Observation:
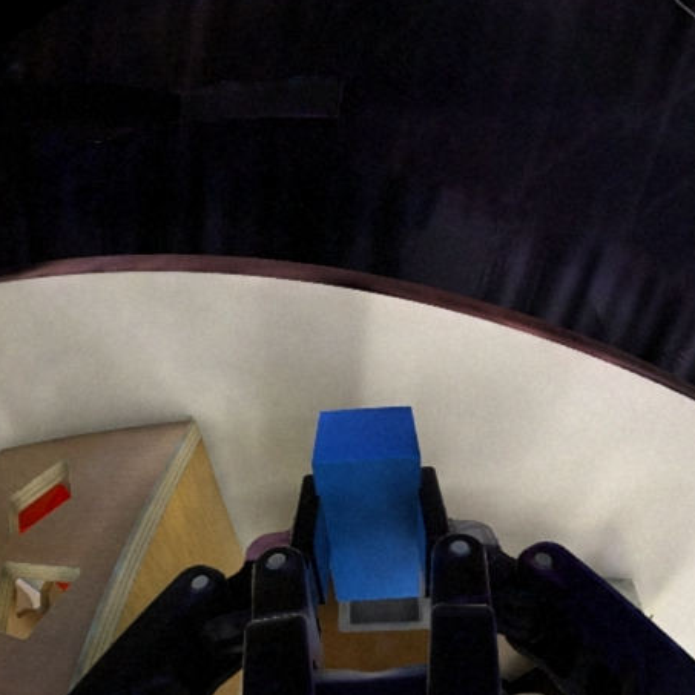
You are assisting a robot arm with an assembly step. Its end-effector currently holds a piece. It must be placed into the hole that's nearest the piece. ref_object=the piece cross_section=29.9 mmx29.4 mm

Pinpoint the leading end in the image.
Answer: (376, 569)
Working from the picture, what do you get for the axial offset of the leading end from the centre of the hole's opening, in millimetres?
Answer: 18.4
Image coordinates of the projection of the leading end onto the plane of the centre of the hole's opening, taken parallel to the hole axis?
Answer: (378, 588)
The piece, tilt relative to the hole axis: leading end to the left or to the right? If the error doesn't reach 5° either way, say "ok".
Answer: ok
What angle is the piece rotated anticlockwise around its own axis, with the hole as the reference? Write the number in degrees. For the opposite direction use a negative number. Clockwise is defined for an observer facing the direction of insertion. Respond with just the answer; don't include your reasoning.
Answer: +1
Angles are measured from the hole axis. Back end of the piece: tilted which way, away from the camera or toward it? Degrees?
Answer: Away from the camera, 16°
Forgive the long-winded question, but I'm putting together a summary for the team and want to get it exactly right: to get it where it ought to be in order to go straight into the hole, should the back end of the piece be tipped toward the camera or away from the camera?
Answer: Toward
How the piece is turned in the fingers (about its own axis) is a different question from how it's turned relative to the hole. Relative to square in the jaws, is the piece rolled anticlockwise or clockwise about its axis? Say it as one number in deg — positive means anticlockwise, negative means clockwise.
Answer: 0
